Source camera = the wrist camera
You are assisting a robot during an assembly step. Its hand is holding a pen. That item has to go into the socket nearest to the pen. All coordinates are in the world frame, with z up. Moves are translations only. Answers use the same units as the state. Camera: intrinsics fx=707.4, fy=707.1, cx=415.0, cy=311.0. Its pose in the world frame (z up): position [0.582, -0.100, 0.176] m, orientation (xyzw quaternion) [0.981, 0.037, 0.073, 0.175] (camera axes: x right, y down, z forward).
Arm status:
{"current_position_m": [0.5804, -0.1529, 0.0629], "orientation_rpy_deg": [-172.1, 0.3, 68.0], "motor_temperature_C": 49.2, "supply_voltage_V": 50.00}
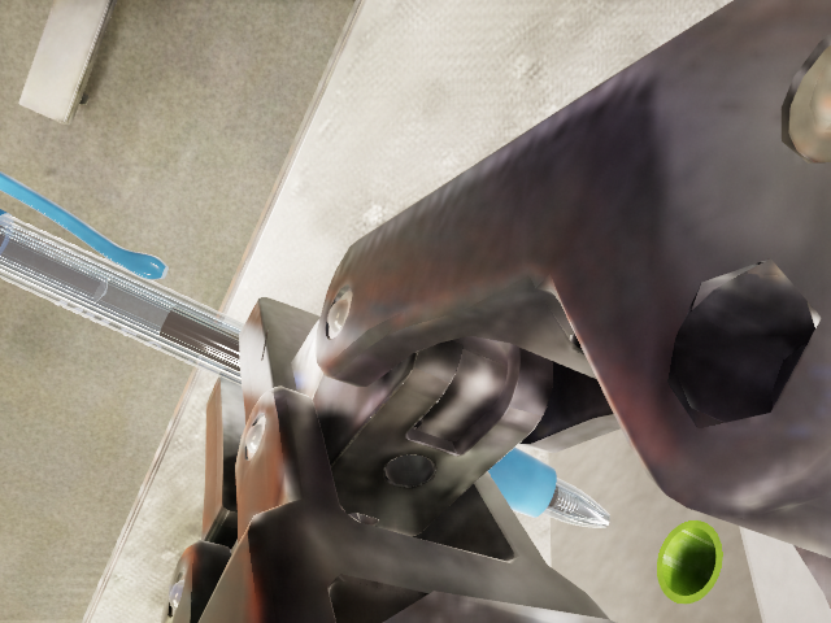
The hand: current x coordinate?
0.5804
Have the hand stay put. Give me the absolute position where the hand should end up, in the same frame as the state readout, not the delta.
[0.5804, -0.1529, 0.0629]
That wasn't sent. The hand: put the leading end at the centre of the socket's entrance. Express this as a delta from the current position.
[0.0196, -0.0104, -0.0016]
